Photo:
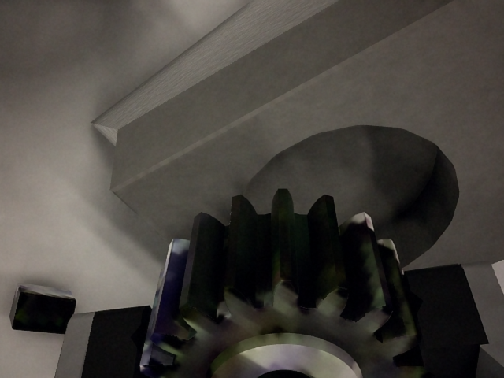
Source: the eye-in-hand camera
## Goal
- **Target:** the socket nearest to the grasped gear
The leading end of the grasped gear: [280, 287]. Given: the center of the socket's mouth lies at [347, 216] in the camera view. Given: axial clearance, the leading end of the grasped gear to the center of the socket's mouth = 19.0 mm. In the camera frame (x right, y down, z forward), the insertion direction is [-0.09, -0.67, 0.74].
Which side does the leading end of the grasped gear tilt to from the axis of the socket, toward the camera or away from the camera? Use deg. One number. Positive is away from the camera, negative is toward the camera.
9

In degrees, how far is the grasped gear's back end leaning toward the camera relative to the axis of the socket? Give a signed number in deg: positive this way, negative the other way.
9

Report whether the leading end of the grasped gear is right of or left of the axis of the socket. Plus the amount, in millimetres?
17.8 mm left

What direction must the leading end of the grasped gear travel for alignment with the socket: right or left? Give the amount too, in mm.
17.8 mm right

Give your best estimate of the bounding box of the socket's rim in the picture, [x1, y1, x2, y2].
[236, 125, 458, 286]

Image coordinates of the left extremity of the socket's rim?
[238, 240]

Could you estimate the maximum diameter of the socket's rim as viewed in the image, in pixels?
226

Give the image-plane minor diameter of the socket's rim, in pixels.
156

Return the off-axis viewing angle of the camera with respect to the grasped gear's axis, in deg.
44

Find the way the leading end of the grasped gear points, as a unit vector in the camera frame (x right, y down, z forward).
[0.02, -0.56, 0.83]

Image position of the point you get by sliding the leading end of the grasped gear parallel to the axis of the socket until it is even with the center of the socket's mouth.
[270, 223]

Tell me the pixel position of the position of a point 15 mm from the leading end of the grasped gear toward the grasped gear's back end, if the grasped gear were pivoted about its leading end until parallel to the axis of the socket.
[290, 349]
